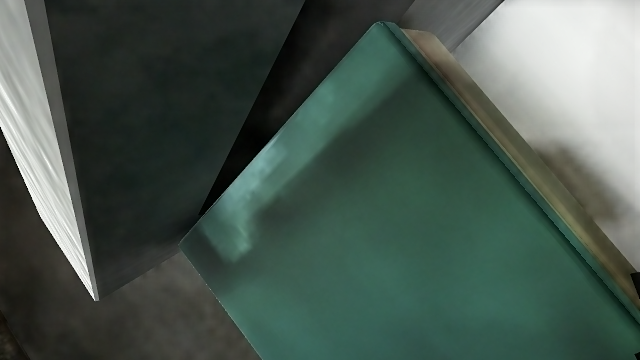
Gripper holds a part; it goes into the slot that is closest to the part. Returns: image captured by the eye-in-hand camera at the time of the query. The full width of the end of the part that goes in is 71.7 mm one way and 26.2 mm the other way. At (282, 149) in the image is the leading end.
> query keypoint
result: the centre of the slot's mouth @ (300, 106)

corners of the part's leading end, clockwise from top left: (373, 13), (424, 21), (243, 206), (174, 245)
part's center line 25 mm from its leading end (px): (353, 240)
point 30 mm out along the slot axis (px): (407, 243)
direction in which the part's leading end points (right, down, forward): [-0.62, -0.78, 0.07]

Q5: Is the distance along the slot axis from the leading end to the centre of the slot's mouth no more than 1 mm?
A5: yes
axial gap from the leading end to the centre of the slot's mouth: 0.6 mm
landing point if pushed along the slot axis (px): (280, 147)

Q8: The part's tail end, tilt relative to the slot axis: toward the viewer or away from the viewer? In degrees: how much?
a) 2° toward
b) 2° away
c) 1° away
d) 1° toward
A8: b

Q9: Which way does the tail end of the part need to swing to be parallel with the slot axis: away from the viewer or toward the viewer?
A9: toward

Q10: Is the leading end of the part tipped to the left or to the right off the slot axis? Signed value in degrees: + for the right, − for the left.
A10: -1

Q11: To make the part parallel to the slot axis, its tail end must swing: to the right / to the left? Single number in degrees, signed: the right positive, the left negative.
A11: -1

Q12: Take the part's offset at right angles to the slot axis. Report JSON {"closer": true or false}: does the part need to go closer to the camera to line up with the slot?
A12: {"closer": true}

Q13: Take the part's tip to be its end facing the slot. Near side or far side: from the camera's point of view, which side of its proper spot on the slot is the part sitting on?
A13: Far side

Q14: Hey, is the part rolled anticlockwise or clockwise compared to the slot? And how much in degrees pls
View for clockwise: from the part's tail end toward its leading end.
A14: 14° clockwise
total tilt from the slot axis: 2°
